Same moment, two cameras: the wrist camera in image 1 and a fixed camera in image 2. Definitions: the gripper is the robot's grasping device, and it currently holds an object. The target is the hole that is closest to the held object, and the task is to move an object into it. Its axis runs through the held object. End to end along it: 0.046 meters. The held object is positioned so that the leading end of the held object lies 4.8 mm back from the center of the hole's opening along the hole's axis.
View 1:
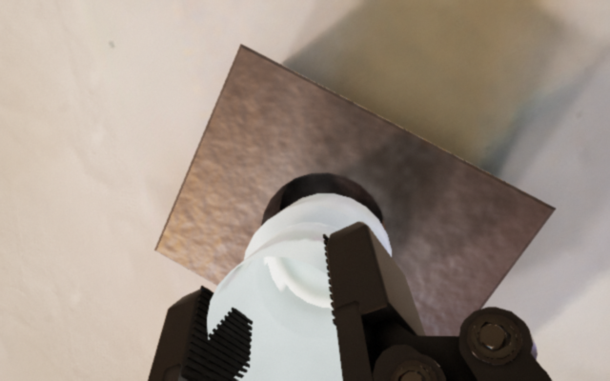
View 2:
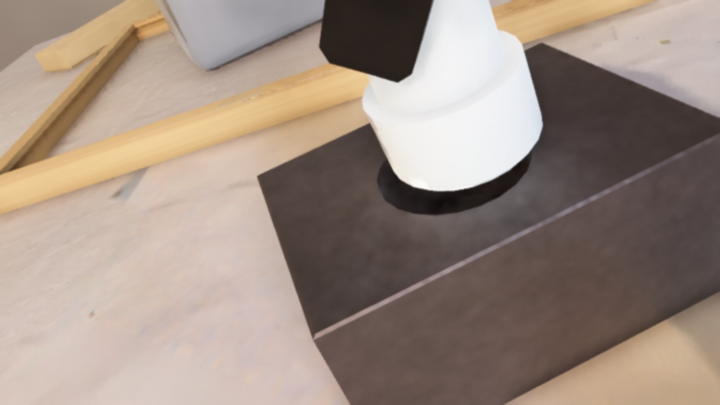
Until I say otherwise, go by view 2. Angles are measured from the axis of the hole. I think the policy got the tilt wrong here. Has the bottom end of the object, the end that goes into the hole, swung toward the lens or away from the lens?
away
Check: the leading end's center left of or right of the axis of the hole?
Right
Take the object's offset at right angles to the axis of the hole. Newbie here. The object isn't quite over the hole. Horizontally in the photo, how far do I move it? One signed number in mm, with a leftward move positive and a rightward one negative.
+5 mm
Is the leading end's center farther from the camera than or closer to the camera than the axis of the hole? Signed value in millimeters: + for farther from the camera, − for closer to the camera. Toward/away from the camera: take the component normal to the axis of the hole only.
-1
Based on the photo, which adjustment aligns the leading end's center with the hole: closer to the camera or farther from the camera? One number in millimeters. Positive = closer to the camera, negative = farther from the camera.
-1
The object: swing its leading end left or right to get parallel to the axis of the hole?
Left
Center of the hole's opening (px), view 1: (321, 236)
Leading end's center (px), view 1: (327, 254)
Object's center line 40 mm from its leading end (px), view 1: (288, 324)
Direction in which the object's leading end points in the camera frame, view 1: [0.25, -0.17, 0.95]
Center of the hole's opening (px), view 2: (450, 163)
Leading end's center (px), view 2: (465, 144)
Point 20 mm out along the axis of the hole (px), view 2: (431, 93)
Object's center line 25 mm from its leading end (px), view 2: (432, 54)
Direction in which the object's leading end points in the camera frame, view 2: [0.40, 0.72, 0.57]
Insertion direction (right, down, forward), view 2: [0.32, 0.77, 0.56]
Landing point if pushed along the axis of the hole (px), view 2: (469, 160)
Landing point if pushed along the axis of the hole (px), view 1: (329, 249)
